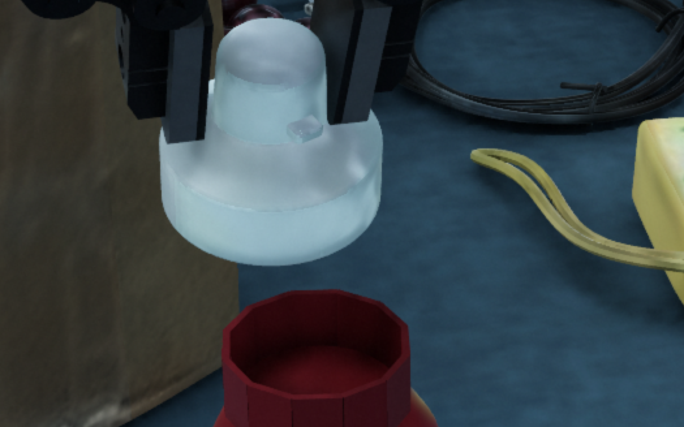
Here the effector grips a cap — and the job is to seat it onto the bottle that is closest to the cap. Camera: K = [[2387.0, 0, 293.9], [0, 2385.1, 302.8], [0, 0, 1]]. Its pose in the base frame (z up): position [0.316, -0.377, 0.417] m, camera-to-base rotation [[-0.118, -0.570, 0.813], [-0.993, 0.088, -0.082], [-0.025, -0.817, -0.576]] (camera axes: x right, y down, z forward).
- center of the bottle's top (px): [315, 342]
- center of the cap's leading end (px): [271, 194]
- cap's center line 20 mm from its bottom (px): [270, 112]
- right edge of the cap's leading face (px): [380, 192]
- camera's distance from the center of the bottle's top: 44.9 cm
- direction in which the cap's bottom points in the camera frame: [0.00, 0.73, 0.69]
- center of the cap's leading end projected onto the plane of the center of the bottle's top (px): [274, 272]
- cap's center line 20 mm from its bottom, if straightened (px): [267, 103]

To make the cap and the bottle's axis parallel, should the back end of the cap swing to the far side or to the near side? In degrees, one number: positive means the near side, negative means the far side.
-8.1

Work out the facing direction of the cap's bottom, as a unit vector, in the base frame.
[0.14, 0.01, -0.99]

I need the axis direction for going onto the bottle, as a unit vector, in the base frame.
[0.00, 0.00, -1.00]

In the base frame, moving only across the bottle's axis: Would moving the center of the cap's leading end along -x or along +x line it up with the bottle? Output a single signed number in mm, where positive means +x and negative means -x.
-24.2

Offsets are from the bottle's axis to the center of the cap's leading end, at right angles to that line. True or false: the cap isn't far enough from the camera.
False

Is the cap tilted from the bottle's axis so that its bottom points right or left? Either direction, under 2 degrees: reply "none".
none

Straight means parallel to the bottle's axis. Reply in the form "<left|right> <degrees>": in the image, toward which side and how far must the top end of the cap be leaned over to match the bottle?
left 1.5
